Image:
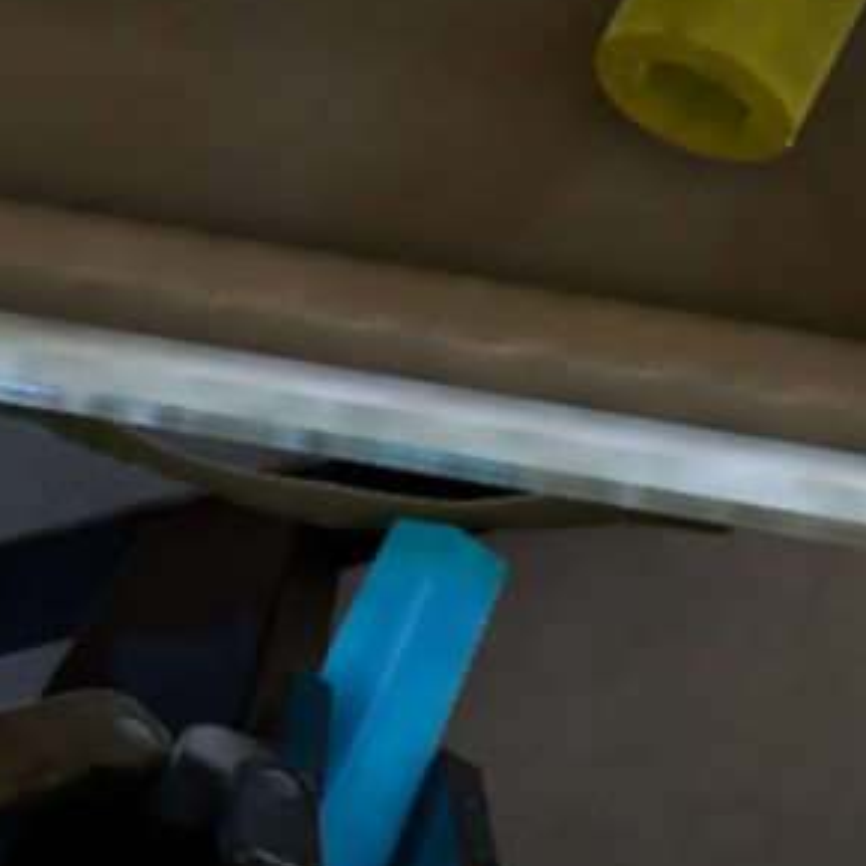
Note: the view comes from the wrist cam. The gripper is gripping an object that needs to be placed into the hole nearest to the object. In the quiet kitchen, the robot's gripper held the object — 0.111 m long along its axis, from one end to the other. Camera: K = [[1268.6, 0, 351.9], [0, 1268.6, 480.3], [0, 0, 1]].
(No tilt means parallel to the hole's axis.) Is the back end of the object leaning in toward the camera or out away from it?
toward
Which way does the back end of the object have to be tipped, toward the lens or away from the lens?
Away from the lens
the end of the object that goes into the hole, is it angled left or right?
left
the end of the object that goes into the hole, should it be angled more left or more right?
right
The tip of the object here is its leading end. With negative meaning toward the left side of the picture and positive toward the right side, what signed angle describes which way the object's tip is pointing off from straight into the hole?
-4°
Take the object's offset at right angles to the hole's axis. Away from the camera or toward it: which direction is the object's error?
Toward the camera.
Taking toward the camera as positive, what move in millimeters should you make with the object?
-2.5 mm
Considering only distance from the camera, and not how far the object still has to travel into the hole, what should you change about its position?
Move it farther from the camera
